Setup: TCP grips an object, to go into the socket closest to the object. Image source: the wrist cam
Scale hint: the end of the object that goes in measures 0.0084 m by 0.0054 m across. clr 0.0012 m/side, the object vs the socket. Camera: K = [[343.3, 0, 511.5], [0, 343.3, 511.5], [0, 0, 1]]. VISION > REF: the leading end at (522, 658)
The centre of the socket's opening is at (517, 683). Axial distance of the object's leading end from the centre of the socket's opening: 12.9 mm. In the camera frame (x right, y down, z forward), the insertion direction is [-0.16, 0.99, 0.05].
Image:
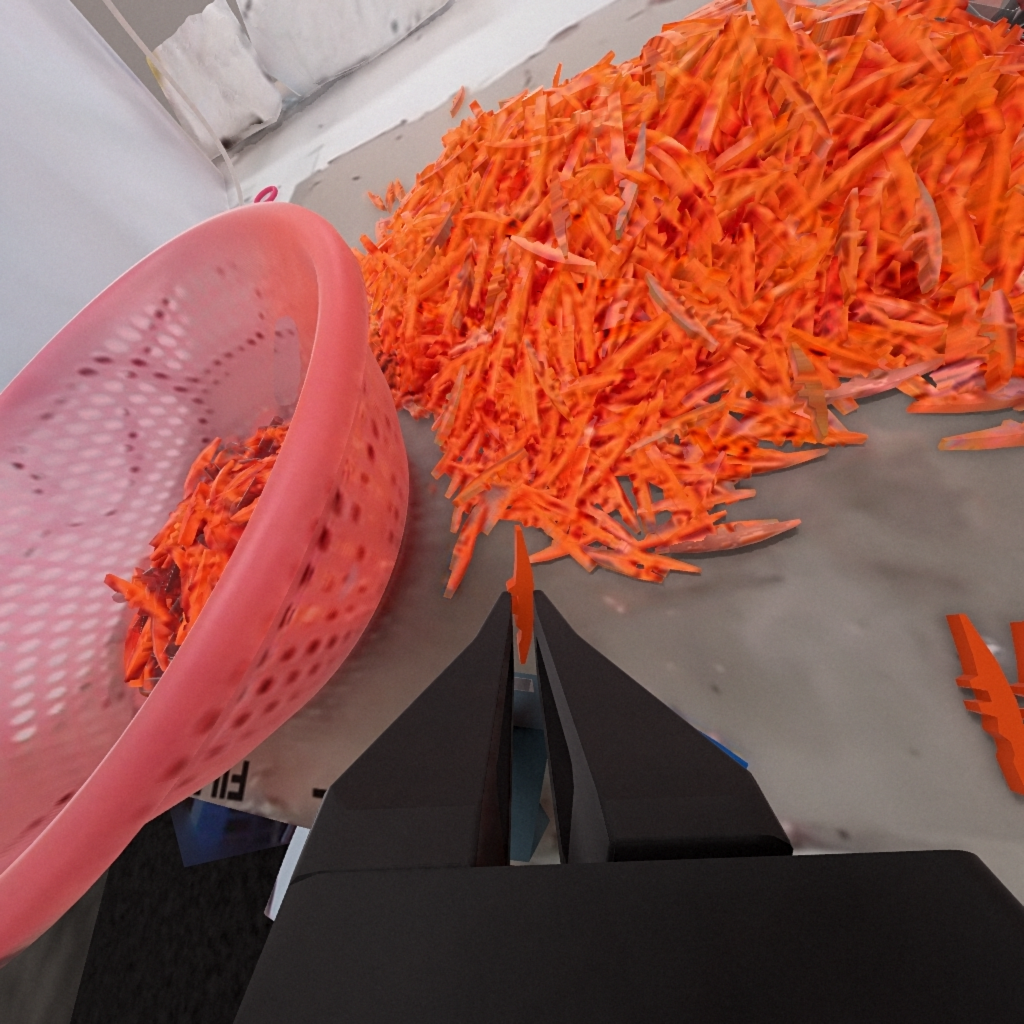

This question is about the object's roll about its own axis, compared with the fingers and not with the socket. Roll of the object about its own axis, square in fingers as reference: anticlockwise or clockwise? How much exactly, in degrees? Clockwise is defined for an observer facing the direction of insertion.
Anticlockwise, 6 degrees
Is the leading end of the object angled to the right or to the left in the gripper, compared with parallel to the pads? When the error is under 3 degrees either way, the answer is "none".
none
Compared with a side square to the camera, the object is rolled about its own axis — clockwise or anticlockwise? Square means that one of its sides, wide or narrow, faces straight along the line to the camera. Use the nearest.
Anticlockwise
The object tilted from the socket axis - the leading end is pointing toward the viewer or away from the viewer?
Away
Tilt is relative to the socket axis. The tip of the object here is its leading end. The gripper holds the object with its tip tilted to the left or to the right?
The tip is tilted to the right.
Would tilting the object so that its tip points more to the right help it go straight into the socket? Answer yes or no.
no
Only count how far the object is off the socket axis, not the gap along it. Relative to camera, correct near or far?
Far
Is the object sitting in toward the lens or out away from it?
in
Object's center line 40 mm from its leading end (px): (521, 551)
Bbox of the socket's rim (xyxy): [502, 675, 532, 691]
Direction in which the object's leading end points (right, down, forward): [0.02, 0.96, 0.27]
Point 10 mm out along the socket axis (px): (521, 657)
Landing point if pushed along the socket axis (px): (516, 694)
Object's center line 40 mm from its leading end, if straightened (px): (541, 546)
